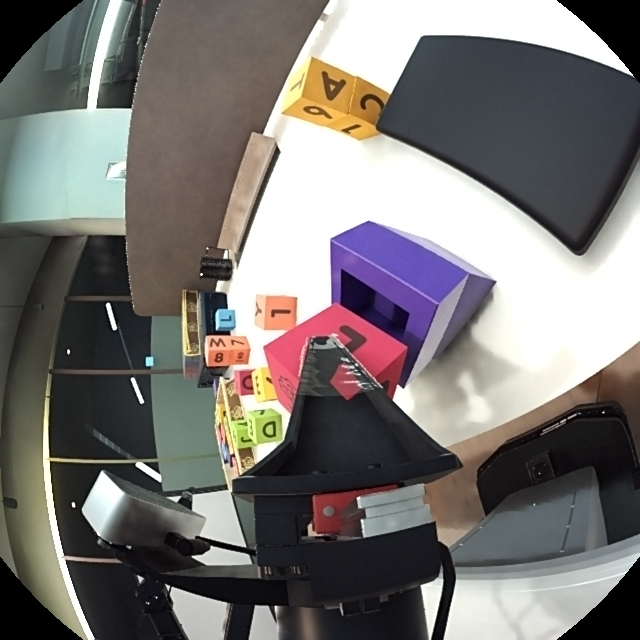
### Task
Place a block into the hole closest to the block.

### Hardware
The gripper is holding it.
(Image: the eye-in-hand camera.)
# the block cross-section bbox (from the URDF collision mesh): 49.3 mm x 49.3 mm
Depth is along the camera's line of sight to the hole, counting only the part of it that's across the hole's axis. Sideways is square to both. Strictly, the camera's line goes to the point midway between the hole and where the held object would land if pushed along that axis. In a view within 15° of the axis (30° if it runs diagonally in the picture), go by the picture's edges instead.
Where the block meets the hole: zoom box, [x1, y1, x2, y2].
[310, 200, 530, 420]
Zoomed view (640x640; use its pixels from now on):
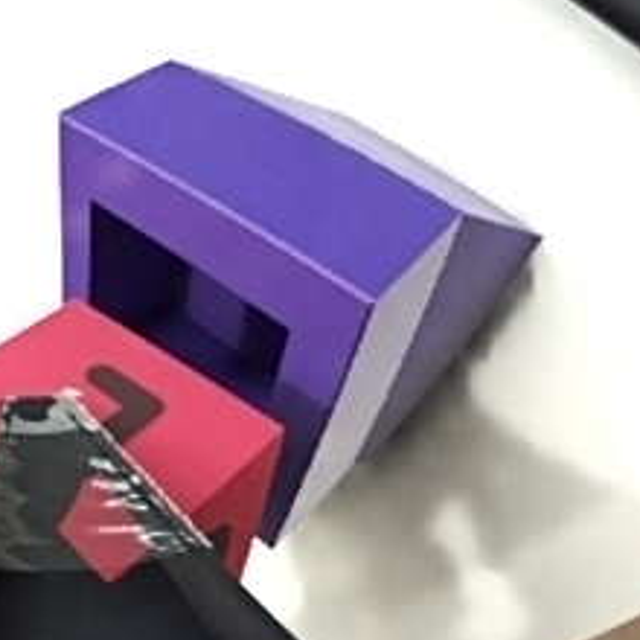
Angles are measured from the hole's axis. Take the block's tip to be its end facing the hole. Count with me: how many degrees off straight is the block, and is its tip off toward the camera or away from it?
5 degrees, away from the camera.
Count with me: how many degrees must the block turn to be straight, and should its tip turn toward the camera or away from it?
5 degrees, toward the camera.
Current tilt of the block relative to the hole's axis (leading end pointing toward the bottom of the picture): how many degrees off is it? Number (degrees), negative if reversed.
1
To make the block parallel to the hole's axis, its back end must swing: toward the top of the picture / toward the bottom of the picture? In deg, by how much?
1° down
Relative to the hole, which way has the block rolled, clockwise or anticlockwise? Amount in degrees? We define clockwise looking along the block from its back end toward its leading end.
6° anticlockwise
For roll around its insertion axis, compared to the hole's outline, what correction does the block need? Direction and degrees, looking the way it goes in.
Clockwise 6°
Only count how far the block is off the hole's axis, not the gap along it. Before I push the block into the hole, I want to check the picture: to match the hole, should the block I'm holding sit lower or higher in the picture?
higher
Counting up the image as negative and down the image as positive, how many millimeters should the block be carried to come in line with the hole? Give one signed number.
-15.0 mm
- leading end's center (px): (162, 450)
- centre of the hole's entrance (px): (171, 347)
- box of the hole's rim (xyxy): [87, 198, 290, 484]
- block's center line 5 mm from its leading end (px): (145, 463)
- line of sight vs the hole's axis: 57°
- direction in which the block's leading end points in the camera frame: [0.74, -0.46, 0.48]
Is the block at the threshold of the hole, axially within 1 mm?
no
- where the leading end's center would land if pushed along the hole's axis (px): (218, 402)
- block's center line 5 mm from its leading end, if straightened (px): (145, 464)
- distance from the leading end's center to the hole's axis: 15.0 mm
